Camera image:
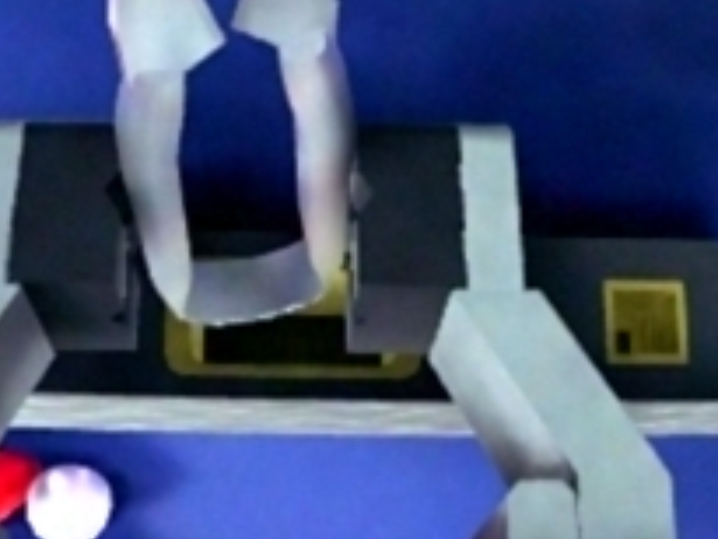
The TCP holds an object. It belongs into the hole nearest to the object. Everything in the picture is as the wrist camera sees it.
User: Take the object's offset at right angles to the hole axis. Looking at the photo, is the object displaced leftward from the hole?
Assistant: Yes

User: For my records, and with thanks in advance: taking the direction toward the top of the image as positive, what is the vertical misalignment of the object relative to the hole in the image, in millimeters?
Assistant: +2.9 mm

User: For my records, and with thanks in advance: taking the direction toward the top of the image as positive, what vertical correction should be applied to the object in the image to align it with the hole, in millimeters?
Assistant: -2.9 mm

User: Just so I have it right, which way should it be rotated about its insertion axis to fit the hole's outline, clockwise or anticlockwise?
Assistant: Clockwise

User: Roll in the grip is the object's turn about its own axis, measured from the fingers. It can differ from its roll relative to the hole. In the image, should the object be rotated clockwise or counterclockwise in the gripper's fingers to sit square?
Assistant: clockwise
